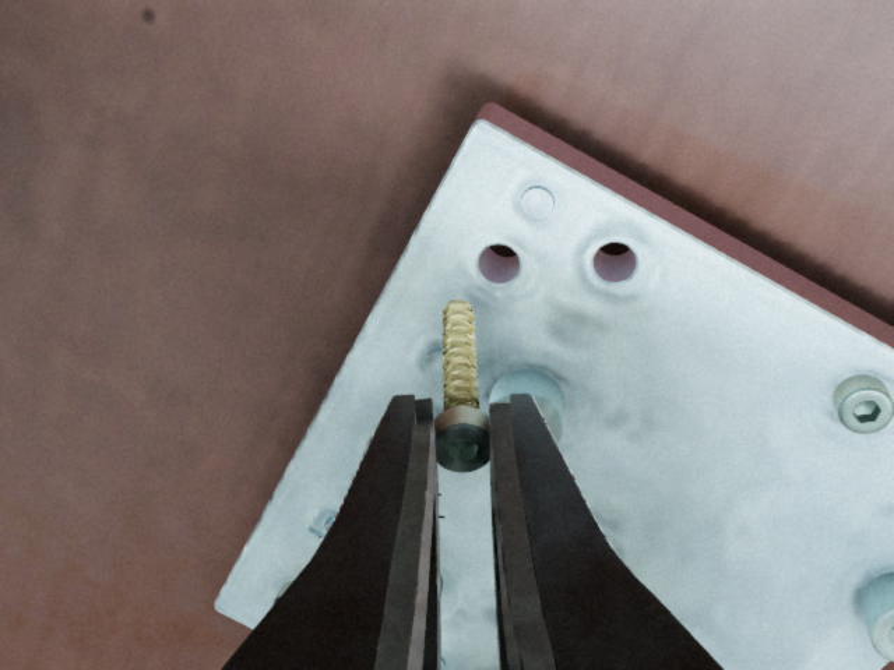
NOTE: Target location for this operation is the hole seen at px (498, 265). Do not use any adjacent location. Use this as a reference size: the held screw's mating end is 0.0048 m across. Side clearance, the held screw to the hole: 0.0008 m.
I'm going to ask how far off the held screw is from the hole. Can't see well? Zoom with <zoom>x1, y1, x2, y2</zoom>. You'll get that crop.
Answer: <zoom>330, 190, 590, 450</zoom>
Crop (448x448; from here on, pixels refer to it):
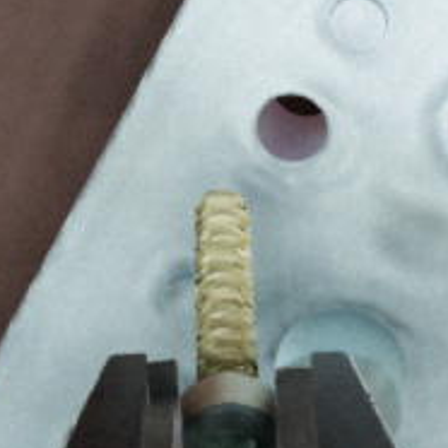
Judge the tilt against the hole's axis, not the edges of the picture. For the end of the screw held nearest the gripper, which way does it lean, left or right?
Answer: right
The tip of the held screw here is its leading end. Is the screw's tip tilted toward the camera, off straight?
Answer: Yes.
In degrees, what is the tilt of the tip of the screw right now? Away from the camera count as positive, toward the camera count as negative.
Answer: -5°
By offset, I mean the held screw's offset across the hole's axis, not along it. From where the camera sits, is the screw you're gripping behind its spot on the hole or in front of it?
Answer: Behind
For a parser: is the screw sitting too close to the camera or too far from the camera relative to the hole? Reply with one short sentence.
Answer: It is too far from the camera.
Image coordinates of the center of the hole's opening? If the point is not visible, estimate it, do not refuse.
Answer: [291, 130]
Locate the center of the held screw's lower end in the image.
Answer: [221, 204]
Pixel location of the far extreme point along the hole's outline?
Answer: [280, 161]
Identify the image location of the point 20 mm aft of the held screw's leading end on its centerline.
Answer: [226, 335]
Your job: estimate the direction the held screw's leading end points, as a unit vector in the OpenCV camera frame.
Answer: [-0.01, -0.55, 0.84]
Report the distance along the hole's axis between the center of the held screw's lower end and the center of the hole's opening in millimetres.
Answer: 3.5 mm
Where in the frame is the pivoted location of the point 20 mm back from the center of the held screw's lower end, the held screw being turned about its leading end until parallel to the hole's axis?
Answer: [185, 305]
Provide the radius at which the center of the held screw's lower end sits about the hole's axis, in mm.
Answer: 8.5
